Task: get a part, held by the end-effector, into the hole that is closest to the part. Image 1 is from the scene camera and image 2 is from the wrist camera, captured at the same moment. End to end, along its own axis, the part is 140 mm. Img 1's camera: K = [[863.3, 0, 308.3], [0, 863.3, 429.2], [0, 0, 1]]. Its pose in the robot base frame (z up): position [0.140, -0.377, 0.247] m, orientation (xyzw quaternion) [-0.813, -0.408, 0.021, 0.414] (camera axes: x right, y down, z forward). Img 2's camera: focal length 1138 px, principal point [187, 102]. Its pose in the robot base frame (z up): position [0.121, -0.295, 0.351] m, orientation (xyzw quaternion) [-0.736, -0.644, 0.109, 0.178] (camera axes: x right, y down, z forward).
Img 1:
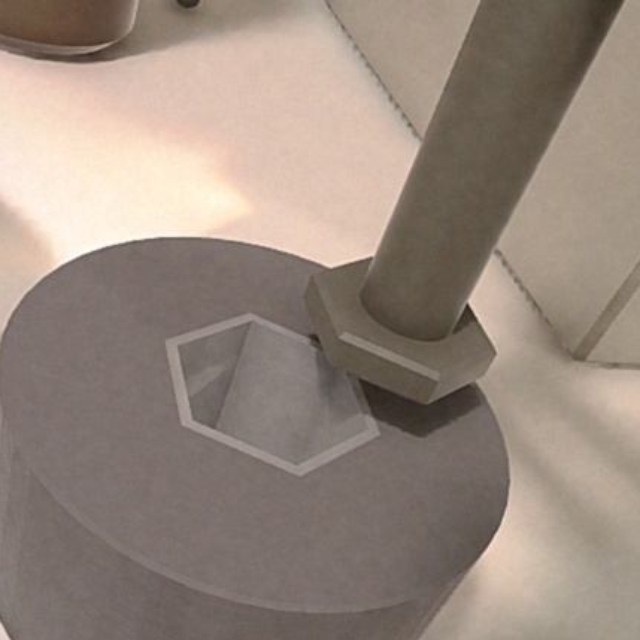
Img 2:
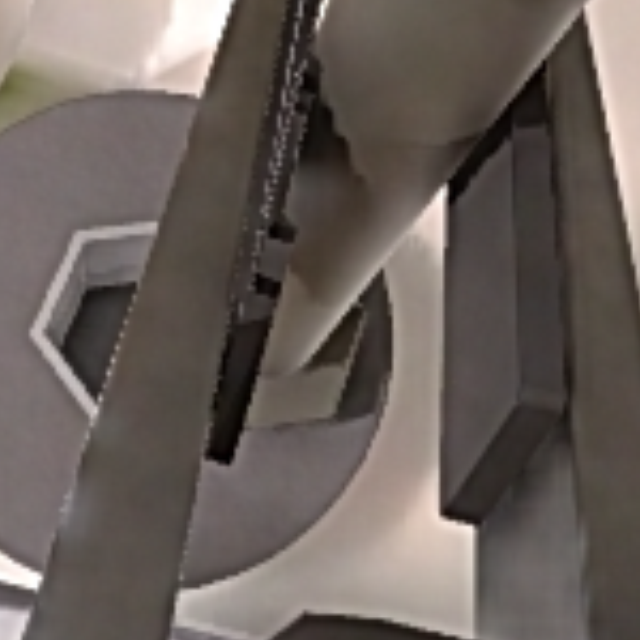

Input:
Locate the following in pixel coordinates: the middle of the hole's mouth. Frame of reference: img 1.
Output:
[272, 387]

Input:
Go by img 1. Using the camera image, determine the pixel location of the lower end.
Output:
[391, 341]

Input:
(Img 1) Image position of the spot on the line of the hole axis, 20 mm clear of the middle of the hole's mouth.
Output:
[308, 294]

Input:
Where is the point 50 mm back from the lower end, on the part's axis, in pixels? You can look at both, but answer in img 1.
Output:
[526, 58]

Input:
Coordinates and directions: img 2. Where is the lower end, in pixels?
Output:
[260, 334]

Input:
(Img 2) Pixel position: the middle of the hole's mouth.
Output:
[144, 319]

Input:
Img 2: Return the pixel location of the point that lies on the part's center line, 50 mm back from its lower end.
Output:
[316, 243]

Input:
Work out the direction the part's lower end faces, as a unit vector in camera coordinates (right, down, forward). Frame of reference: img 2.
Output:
[-0.08, 0.42, 0.91]

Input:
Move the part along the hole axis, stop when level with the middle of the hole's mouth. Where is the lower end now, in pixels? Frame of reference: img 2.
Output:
[253, 347]

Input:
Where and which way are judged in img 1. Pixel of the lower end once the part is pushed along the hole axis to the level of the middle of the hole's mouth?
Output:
[370, 383]

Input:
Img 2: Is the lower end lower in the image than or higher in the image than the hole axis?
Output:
lower

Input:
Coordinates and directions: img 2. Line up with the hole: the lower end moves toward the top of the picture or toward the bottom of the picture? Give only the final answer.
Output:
up

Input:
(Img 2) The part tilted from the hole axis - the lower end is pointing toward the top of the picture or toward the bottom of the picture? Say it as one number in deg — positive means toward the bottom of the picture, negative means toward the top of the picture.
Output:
1

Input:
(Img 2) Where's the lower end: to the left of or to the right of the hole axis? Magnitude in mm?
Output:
right, 19.1 mm

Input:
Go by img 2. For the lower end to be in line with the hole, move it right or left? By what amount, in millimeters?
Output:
left, 19.1 mm
